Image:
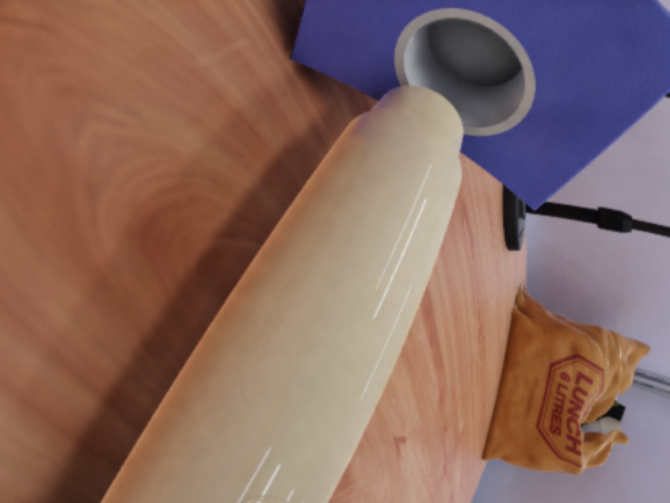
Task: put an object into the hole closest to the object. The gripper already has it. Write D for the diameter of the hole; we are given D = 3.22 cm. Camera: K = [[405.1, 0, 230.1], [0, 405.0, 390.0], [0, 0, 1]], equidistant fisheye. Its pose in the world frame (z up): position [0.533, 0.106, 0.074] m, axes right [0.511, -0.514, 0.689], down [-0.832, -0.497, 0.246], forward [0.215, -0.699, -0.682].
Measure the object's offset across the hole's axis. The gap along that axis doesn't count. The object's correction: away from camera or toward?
Toward the camera.
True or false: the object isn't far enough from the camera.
False
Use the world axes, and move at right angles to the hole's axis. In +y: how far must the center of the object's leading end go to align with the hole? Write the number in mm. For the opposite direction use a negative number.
12
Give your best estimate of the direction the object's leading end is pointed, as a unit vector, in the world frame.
[1.00, 0.05, 0.02]
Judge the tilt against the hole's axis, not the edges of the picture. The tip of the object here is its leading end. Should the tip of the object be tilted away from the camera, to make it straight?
Yes
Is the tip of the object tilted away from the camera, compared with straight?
No
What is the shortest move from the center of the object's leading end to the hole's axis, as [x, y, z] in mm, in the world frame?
[0.0, 12.2, 15.4]
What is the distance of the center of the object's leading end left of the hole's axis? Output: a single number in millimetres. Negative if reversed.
5
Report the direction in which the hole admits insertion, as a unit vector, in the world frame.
[1.00, 0.00, 0.00]
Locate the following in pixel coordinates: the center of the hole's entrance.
(463,75)
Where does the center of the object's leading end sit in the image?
(420,122)
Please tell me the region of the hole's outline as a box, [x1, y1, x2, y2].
[404, 18, 525, 127]
